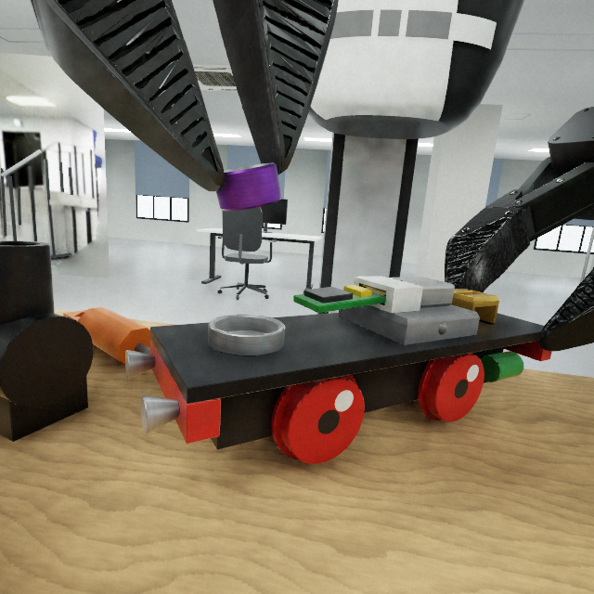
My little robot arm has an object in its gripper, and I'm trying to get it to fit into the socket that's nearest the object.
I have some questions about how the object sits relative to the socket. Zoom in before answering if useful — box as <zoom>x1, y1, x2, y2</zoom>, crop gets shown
<zoom>120, 140, 350, 370</zoom>
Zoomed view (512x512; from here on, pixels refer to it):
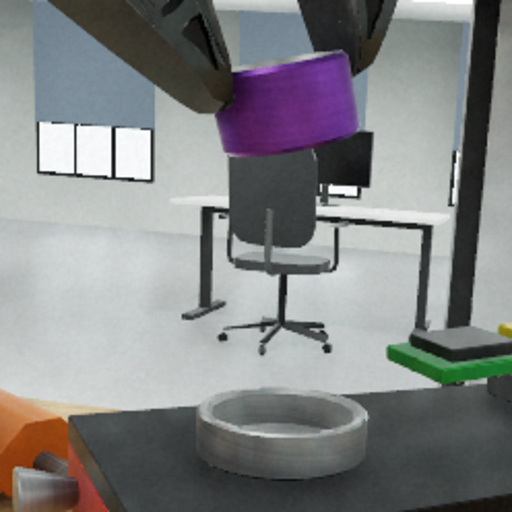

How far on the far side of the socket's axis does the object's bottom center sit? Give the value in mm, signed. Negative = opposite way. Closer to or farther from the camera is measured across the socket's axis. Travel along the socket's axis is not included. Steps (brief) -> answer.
Bottom at (292, 142), socket at (283, 409)
Gap along the axis ≈ 35.4 mm
Pushed straight in, it lands at (281, 404)
Its miss has a component of 4.1 px to the far side
Scale that way ≈ 2.09 px/mm
Offset = 4.1 / 2.09 = 2.0 mm
Answer: 2.0

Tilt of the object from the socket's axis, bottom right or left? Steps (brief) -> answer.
Bottom at (292, 142)
10 mm back along its center line: (276, 61)
If it were straight, that would be at (296, 61)
The difference has a component of 19.6 px left
At about 8.02 px/mm, that's 19.6 / 8.02 = 2.4 mm
Its upper end leans asin(2.4 / 10) = 14° that way, so its bottom points right
Answer: right

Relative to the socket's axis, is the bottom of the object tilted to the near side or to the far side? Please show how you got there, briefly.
If it were straight, the object would be seen about 91° from end-on
It's seen about 82° from end-on
Its upper end leans 91 - 82 = 9° to the near side, so its bottom points to the far side
Answer: far side
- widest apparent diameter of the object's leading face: 139 px
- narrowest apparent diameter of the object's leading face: 19 px
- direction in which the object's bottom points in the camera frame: [0.16, 0.91, 0.38]
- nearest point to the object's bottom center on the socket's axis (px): (296, 142)
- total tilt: 17°
